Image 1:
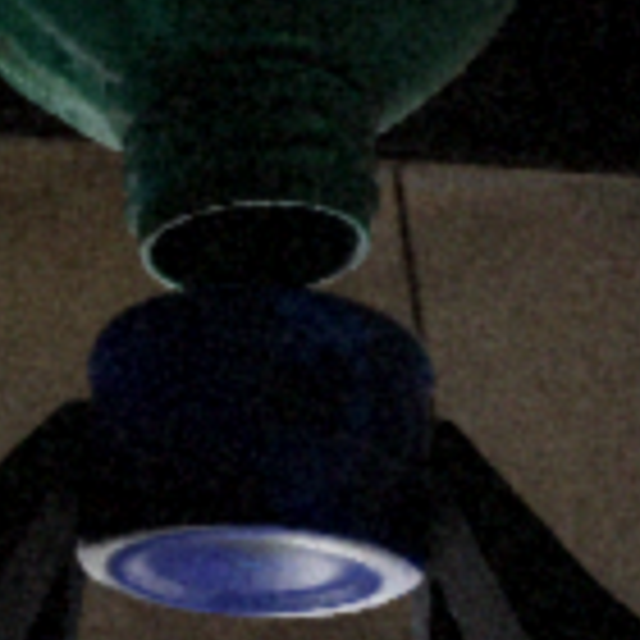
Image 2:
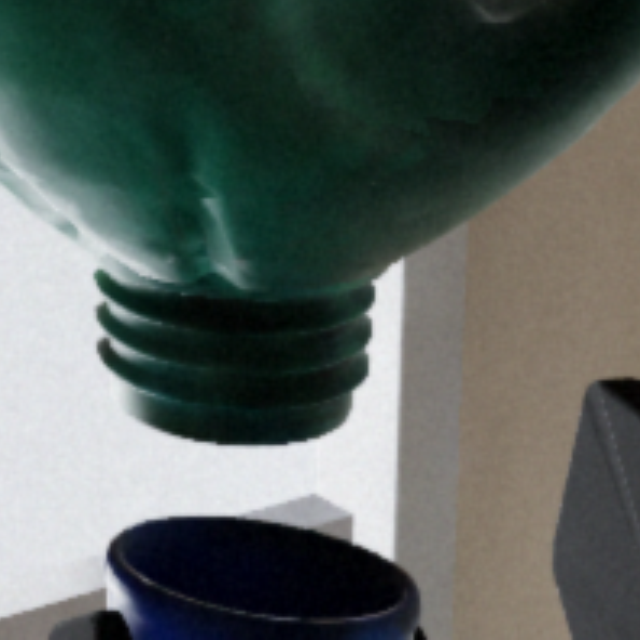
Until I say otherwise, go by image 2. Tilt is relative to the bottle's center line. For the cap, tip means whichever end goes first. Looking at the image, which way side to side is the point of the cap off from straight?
Right
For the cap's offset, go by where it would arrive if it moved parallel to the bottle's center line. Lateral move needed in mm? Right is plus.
-3.8 mm
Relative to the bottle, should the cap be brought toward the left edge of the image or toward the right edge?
It should be brought toward the left edge.
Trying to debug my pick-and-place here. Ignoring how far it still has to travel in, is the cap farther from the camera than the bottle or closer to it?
Closer
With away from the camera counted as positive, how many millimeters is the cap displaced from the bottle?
-7.8 mm
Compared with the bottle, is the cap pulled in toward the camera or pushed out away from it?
Pulled in
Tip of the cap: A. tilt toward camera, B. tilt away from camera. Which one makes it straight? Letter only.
A
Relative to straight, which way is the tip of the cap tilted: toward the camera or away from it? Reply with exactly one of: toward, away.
away
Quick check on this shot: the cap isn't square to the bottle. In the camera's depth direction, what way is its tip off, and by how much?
Away from the camera, 7.6°
